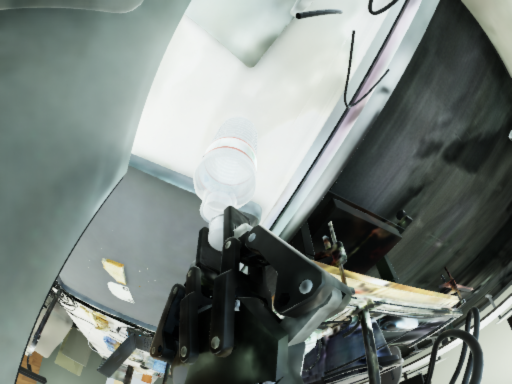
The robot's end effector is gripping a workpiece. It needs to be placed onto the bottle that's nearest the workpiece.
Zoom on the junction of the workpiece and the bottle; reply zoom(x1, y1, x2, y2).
zoom(190, 190, 290, 290)
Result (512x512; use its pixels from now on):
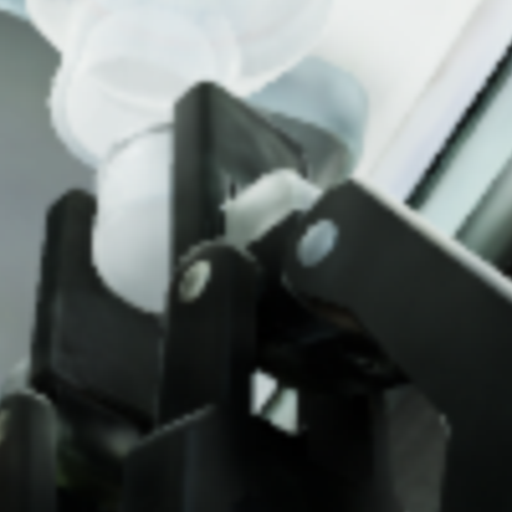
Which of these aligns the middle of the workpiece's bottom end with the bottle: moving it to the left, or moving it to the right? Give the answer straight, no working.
Left
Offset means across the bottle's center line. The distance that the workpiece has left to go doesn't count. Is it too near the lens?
No
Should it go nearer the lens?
Yes
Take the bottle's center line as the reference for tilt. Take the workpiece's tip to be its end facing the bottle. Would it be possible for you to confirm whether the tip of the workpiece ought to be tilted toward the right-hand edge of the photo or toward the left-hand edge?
It ought to be tilted toward the right-hand edge.
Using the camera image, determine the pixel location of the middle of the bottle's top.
(135, 116)
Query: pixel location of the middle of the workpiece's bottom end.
(184, 187)
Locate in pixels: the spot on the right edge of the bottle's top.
(206, 132)
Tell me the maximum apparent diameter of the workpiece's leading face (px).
176 px
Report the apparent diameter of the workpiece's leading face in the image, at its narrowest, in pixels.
133 px
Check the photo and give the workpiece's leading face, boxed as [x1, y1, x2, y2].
[97, 116, 272, 250]
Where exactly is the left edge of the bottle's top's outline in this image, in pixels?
(65, 99)
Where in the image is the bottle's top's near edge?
(147, 59)
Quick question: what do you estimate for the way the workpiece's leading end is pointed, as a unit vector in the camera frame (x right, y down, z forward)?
[-0.06, -0.52, 0.85]
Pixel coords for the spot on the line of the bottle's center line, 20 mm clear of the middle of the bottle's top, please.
(112, 205)
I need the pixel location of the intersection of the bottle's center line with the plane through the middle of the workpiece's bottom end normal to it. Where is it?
(131, 132)
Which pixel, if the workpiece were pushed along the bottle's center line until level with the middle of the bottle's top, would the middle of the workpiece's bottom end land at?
(187, 170)
